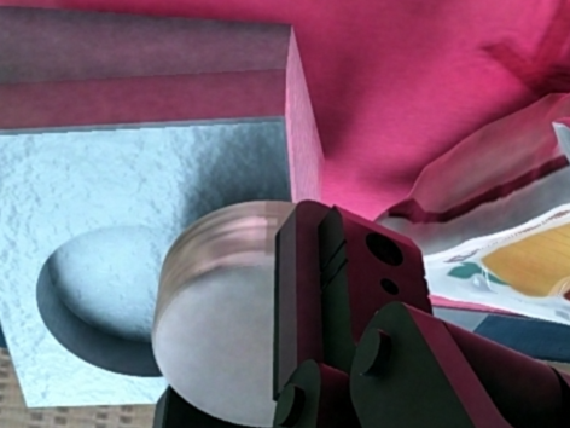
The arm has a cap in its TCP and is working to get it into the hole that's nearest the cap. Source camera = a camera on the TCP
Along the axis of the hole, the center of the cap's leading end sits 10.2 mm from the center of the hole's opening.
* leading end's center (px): (270, 287)
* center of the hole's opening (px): (139, 305)
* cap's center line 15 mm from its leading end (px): (267, 347)
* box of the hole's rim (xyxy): [36, 223, 243, 377]
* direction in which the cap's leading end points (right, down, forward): [0.03, -0.53, 0.85]
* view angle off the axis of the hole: 44.6°
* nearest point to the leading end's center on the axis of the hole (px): (132, 342)
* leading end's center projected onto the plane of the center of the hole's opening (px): (271, 250)
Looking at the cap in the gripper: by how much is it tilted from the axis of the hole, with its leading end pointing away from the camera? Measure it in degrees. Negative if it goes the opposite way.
0.6
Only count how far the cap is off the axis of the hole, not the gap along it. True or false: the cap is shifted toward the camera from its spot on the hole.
True
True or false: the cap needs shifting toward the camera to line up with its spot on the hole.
False
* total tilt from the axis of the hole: 0.6°
